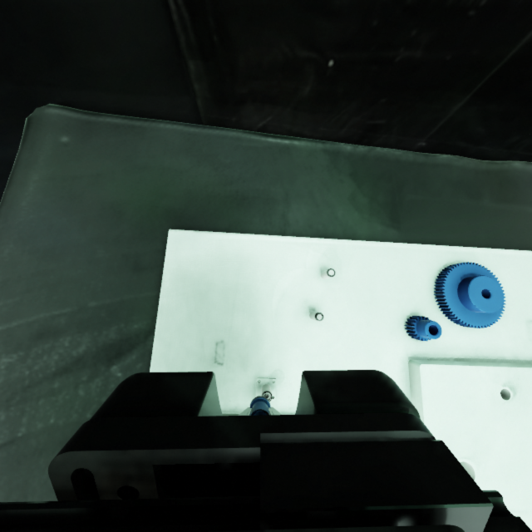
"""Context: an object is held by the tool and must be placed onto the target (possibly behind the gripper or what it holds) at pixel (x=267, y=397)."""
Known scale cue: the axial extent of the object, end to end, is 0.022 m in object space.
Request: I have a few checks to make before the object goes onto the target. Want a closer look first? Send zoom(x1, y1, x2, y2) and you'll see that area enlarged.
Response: zoom(190, 340, 290, 440)
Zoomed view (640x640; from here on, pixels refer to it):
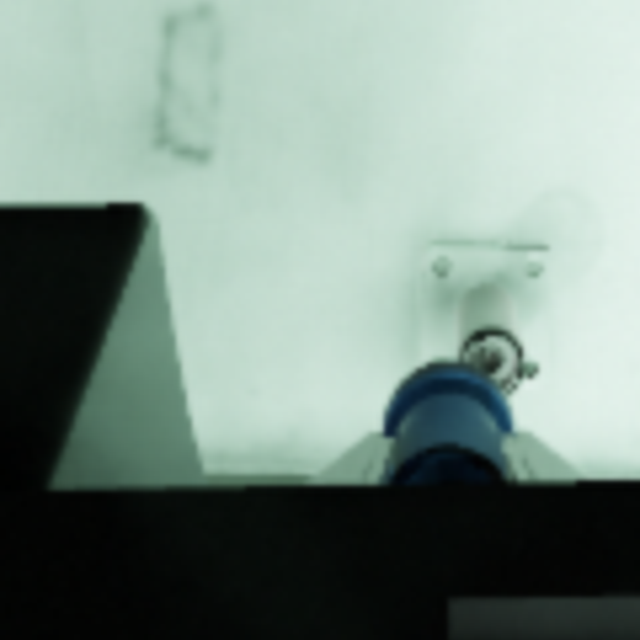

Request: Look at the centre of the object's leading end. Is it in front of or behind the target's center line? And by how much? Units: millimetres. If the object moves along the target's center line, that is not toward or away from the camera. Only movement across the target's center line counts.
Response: in front, 3 mm

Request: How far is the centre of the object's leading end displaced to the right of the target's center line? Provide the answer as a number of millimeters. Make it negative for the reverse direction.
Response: -6
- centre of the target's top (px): [491, 366]
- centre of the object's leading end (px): [448, 426]
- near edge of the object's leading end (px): [442, 357]
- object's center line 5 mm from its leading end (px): [448, 454]
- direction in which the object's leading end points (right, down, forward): [-0.02, 0.08, 1.00]
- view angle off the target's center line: 23°
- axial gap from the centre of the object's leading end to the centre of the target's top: 21 mm
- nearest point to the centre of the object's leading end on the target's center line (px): [502, 454]
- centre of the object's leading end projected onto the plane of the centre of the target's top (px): [444, 341]
